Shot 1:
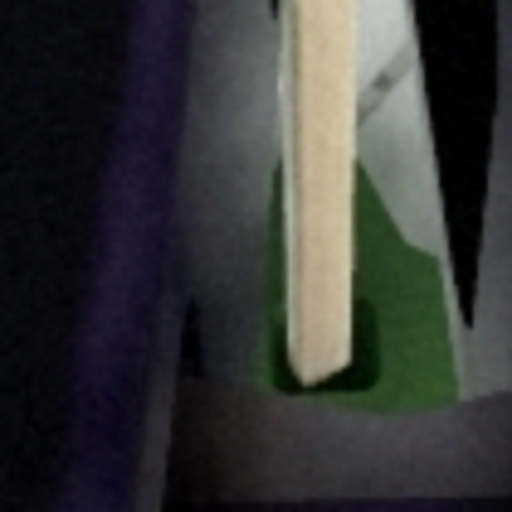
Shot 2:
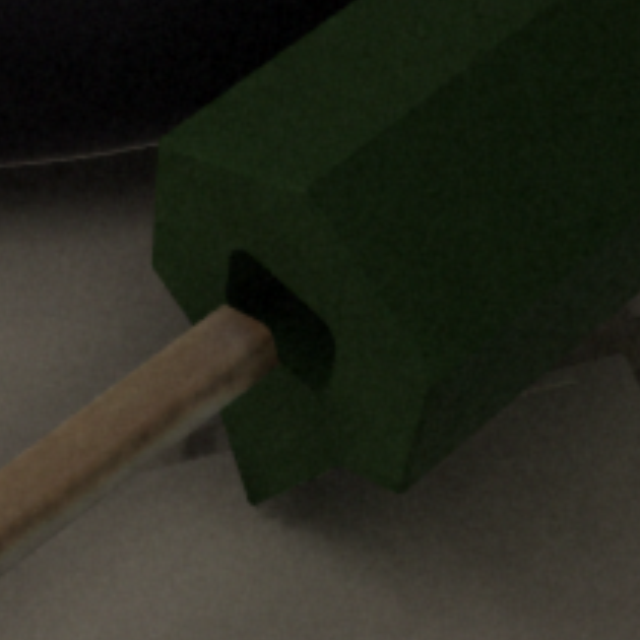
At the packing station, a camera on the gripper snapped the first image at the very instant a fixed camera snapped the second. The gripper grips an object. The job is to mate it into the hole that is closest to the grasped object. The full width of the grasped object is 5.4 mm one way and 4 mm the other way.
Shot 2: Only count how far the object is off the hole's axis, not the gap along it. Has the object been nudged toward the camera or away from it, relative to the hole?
Toward it

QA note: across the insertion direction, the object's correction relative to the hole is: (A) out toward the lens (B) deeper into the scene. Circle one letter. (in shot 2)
B

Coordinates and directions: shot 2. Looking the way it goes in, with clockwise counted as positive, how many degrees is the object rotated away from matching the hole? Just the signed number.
-25.6

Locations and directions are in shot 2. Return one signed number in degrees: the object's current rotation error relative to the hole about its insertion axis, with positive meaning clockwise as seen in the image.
-25.6

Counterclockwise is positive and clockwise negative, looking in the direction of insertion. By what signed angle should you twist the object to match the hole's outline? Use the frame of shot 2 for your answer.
-25.6°
